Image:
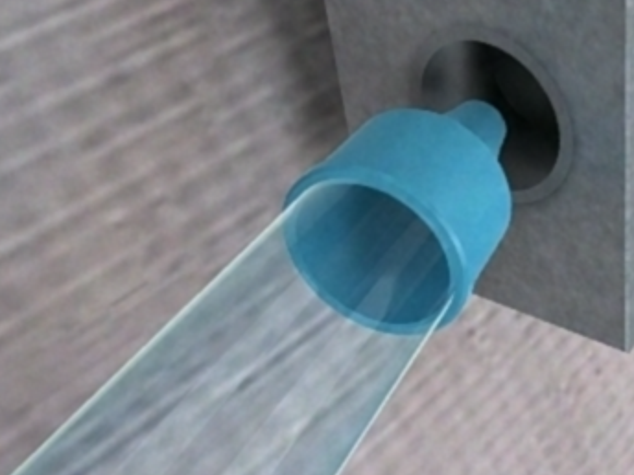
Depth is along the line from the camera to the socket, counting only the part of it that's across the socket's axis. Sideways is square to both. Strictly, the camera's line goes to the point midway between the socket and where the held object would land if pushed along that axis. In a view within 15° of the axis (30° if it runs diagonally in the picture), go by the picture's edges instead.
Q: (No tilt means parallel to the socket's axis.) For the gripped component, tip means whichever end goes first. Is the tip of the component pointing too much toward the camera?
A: No
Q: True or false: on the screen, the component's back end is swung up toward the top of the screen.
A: False
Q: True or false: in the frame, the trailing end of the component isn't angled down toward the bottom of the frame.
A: False
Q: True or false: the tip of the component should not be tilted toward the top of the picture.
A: True
